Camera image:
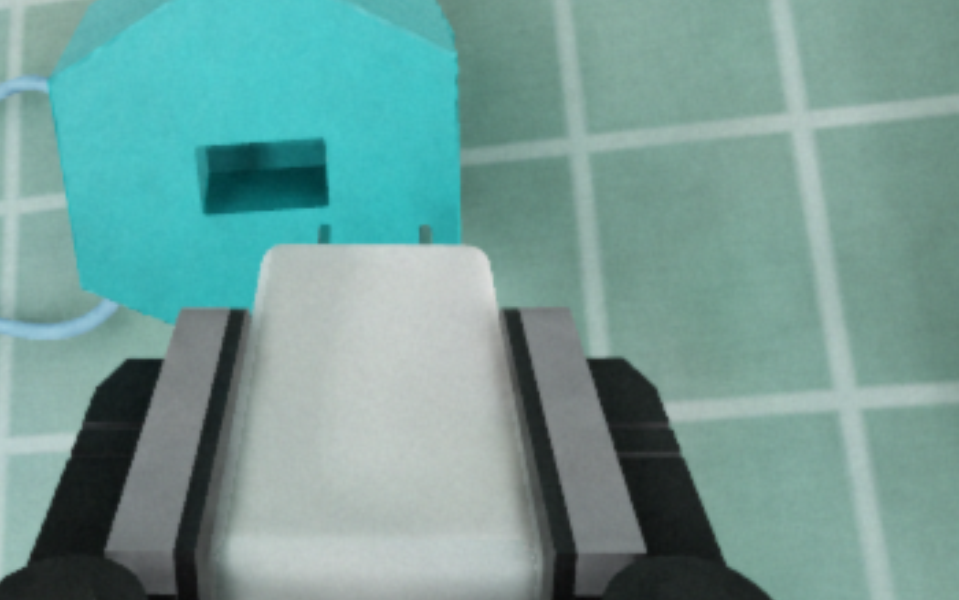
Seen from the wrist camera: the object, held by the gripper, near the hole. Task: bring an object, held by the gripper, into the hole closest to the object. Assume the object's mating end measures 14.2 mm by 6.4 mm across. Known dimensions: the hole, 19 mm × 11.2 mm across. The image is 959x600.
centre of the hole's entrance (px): (263, 177)
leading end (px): (374, 245)
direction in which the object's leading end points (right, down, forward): [0.02, -0.39, 0.92]
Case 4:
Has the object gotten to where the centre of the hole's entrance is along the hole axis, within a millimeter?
no
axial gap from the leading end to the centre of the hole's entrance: 24 mm
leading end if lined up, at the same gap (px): (259, 254)
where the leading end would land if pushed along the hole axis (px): (363, 168)
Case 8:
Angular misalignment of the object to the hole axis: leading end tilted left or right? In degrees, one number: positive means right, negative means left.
4.0
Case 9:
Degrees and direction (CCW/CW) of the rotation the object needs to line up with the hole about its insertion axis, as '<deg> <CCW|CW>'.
3.1 CCW
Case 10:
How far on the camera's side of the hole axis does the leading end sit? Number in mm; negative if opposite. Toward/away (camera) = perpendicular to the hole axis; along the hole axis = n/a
0
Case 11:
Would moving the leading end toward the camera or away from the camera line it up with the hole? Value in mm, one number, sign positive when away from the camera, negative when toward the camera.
0
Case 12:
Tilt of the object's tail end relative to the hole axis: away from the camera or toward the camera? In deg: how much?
away, 0.2°
